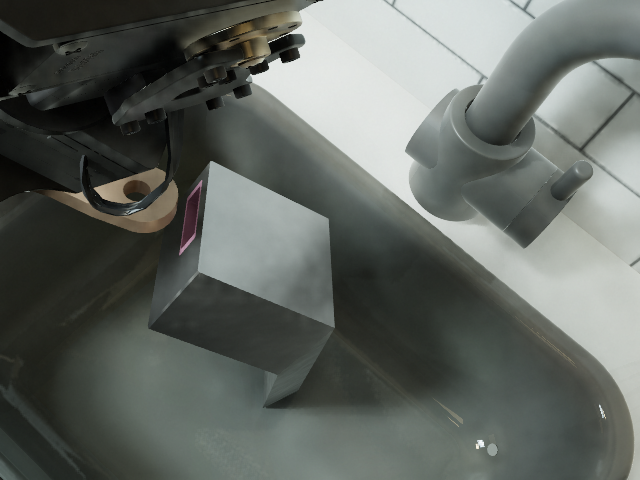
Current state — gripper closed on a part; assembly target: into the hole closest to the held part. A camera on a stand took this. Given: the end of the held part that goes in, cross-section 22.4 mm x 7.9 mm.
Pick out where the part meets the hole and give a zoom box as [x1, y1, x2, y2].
[90, 130, 270, 310]
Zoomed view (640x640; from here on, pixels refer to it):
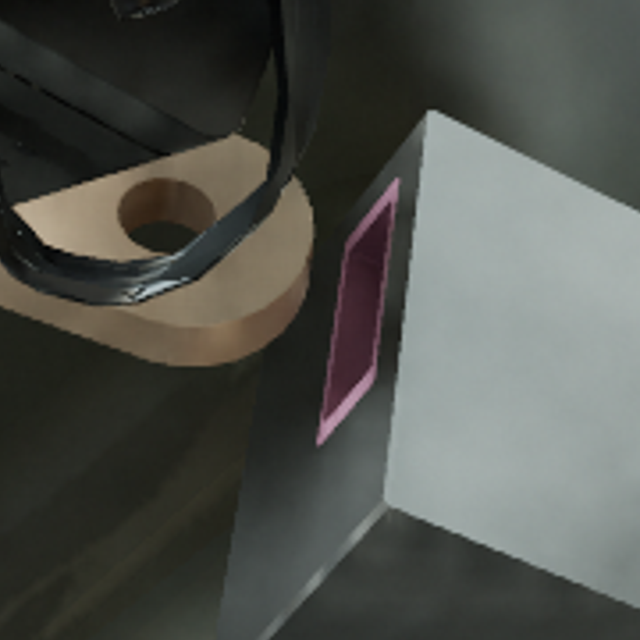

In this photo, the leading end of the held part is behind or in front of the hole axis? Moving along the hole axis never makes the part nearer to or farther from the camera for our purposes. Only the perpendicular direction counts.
in front

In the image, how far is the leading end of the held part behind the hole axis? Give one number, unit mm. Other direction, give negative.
-4

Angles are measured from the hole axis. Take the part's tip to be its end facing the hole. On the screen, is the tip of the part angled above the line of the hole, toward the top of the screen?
Yes

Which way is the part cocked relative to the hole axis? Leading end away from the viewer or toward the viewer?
toward

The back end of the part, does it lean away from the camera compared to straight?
Yes

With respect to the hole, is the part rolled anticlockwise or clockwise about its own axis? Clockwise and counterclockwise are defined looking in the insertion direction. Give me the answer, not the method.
clockwise
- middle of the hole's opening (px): [359, 307]
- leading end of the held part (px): [305, 281]
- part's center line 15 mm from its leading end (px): [151, 232]
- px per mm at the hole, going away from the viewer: 2.9
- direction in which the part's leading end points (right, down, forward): [0.95, 0.30, 0.09]
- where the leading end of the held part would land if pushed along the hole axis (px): [372, 311]
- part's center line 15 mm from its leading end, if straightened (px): [158, 215]
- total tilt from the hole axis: 22 deg
